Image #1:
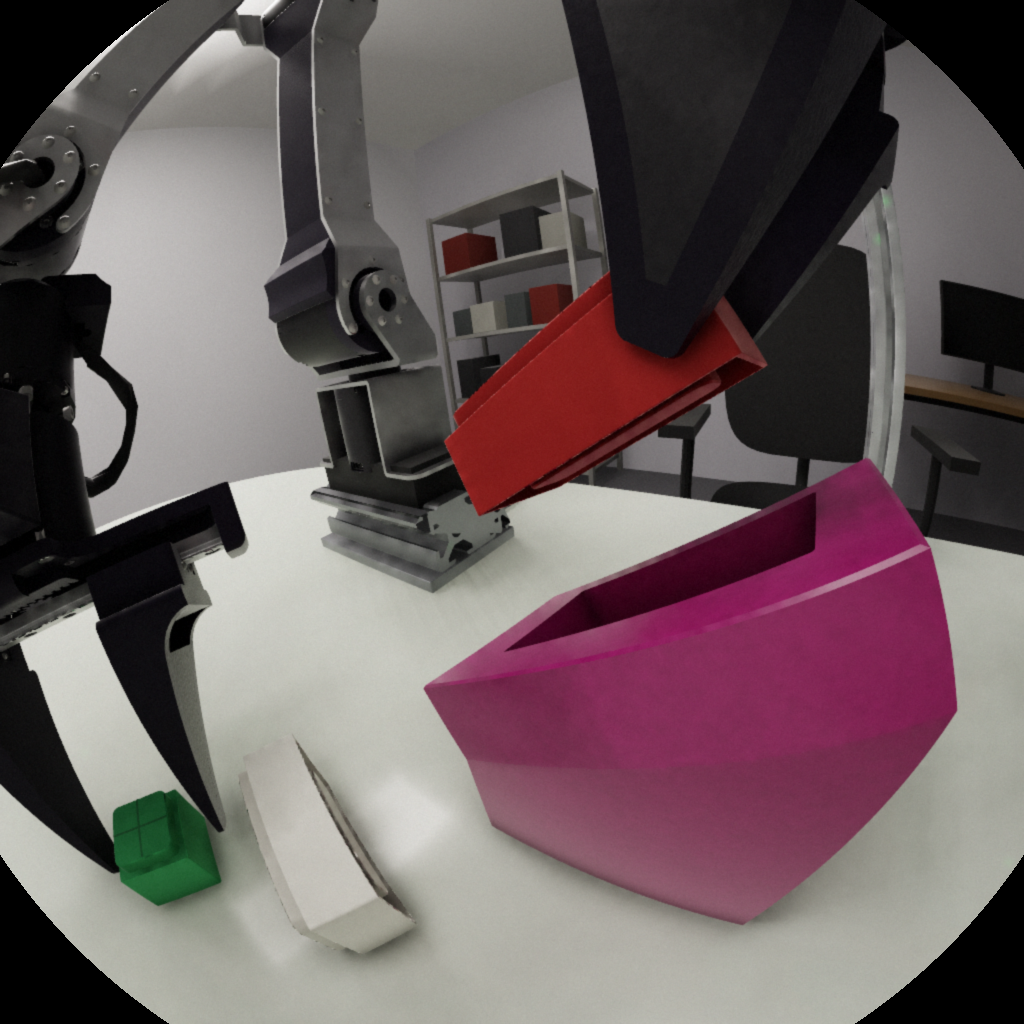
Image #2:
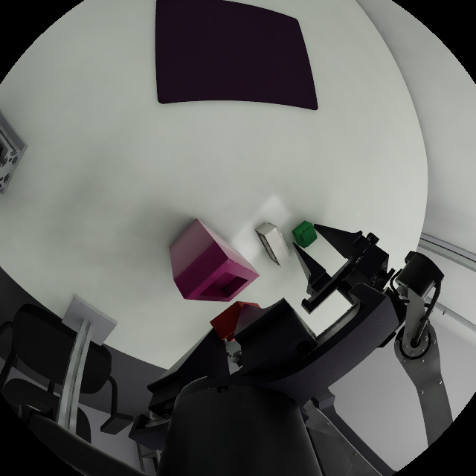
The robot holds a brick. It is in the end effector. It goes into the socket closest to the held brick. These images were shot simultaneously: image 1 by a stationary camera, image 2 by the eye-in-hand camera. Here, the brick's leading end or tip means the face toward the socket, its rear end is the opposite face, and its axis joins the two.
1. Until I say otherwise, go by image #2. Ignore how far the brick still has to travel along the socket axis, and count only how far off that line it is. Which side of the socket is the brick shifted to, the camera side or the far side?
The camera side, 2 mm.

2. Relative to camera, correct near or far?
Far

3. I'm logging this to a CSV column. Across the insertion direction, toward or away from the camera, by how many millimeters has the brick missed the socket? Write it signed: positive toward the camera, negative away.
2

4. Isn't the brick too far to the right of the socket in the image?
No

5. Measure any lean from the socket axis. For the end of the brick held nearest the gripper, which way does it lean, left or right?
left

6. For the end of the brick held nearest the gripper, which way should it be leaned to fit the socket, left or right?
right
